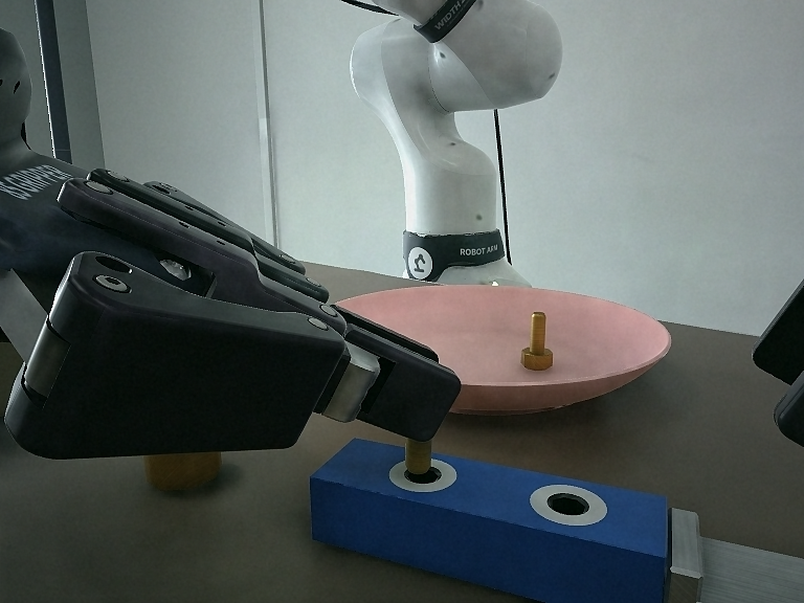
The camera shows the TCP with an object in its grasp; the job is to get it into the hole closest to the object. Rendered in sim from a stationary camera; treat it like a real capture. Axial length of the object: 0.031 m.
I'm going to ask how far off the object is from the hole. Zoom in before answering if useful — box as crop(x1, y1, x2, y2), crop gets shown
crop(350, 400, 460, 510)
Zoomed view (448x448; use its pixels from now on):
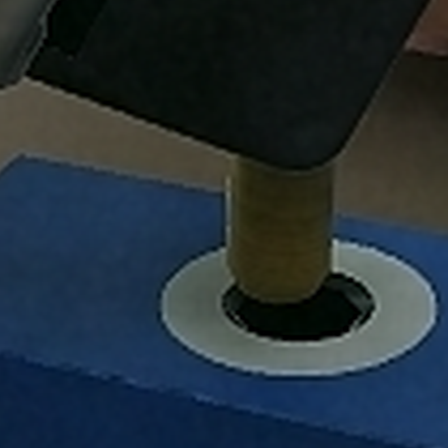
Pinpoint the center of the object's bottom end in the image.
(277, 283)
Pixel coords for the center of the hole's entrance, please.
(298, 302)
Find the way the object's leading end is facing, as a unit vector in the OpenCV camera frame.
[-0.03, 0.96, 0.29]
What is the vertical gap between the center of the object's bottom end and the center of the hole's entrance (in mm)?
2.0
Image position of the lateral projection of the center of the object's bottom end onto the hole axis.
(298, 278)
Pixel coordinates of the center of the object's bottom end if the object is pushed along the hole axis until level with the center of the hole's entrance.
(277, 307)
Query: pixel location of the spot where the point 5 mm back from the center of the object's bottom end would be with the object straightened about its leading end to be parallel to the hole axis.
(277, 222)
